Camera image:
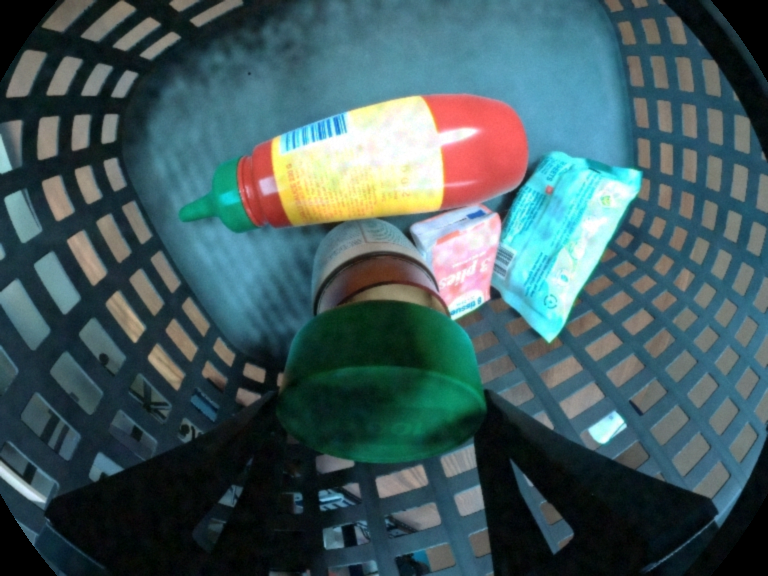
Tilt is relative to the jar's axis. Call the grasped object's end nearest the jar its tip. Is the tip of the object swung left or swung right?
It's swung right.
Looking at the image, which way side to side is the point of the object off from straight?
Right
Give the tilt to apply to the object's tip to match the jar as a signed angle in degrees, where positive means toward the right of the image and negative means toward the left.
-13°
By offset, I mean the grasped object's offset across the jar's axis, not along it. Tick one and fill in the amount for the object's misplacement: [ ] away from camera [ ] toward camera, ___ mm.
Toward camera, 6.8 mm
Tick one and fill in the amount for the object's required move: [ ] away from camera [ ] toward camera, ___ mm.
Away from camera, 6.8 mm
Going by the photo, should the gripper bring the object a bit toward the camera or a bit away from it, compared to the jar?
A bit away from the camera, 6.8 mm.
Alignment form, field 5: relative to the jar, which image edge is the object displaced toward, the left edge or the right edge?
Left edge
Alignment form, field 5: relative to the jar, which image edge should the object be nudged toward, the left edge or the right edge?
Right edge
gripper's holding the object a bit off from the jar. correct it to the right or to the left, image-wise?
to the right
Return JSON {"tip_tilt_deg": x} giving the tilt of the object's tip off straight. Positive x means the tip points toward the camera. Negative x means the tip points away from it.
{"tip_tilt_deg": 5}
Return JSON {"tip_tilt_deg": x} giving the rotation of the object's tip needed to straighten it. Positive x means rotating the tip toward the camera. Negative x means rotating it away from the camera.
{"tip_tilt_deg": -5}
